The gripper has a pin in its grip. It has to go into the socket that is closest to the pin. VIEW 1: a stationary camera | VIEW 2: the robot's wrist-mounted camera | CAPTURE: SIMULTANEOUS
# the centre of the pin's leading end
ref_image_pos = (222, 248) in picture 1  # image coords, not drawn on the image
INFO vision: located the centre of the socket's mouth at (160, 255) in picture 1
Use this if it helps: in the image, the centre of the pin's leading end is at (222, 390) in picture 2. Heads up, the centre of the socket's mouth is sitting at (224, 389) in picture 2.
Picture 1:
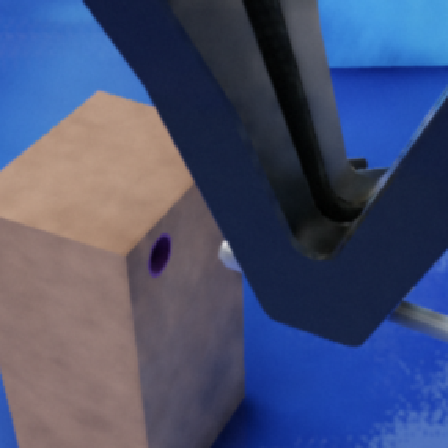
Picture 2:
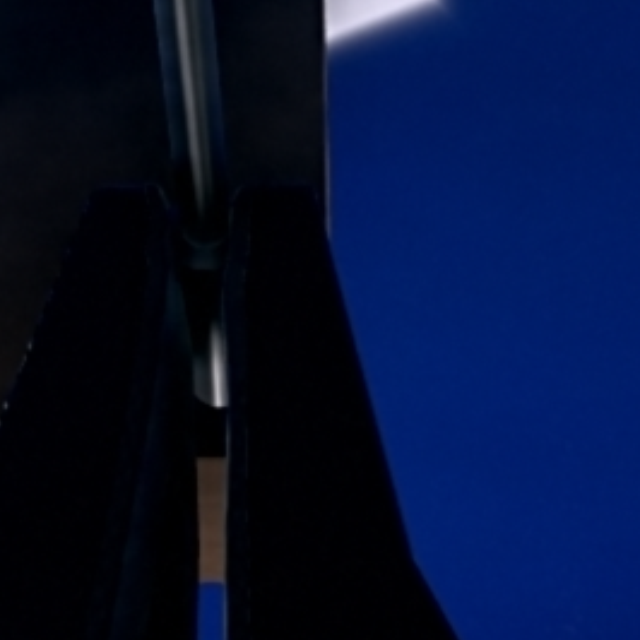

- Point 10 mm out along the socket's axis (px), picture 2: (216, 324)
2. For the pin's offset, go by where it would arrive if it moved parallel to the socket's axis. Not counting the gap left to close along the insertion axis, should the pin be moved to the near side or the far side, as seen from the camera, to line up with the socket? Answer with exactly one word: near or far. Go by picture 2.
far
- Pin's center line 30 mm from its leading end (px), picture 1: (439, 326)
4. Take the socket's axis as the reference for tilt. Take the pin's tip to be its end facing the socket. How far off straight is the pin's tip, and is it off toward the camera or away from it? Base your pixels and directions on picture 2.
3.5°, toward the camera
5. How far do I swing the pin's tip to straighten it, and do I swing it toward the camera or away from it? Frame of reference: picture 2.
3.5°, away from the camera
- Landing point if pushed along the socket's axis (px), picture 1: (155, 227)
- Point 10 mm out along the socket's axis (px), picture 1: (228, 276)
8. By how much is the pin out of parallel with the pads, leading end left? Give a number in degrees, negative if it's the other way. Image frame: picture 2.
1.4
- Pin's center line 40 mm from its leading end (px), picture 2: (184, 18)
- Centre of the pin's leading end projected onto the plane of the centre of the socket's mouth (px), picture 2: (229, 450)
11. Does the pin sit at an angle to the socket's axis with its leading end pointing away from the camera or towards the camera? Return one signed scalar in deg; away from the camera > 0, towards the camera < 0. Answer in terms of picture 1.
-2.2
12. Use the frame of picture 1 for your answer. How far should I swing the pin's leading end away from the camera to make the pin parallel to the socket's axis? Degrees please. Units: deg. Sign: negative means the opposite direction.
2.2
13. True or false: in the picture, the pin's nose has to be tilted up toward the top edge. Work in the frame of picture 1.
False
